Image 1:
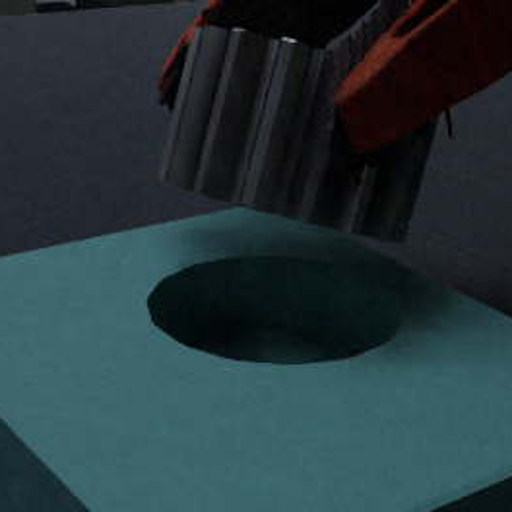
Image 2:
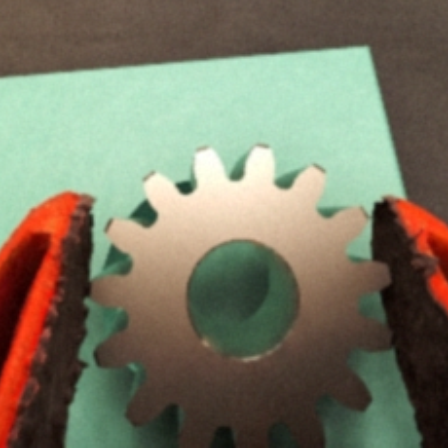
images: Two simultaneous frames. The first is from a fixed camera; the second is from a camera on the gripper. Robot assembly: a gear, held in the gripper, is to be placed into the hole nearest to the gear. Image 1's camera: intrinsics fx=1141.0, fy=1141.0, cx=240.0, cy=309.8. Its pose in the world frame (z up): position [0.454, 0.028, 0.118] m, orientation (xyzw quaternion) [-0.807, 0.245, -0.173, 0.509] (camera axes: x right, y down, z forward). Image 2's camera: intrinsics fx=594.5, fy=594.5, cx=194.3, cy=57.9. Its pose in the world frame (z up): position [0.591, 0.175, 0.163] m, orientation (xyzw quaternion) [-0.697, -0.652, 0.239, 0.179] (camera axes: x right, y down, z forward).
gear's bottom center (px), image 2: (227, 278)
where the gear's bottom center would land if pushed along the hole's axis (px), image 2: (231, 296)
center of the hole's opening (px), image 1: (275, 304)
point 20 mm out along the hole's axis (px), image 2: (196, 249)
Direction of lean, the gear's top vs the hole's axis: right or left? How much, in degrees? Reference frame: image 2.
7.1° right
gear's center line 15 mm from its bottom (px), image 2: (235, 288)
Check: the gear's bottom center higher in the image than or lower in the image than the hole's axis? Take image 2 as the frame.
lower
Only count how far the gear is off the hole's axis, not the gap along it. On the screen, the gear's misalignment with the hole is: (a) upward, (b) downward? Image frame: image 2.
(b) downward
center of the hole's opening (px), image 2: (205, 278)
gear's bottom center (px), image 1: (280, 211)
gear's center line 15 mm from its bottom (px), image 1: (303, 123)
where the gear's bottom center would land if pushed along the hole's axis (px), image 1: (276, 289)
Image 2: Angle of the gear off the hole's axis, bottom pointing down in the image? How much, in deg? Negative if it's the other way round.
-19.9
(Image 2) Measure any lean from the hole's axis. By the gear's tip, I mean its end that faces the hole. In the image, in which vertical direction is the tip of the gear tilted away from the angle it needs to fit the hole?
Up
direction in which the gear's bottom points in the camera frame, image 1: [-0.25, 0.96, 0.13]
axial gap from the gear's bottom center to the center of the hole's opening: 14.2 mm
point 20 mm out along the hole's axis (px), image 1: (281, 191)
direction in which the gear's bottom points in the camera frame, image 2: [-0.03, 0.25, 0.97]
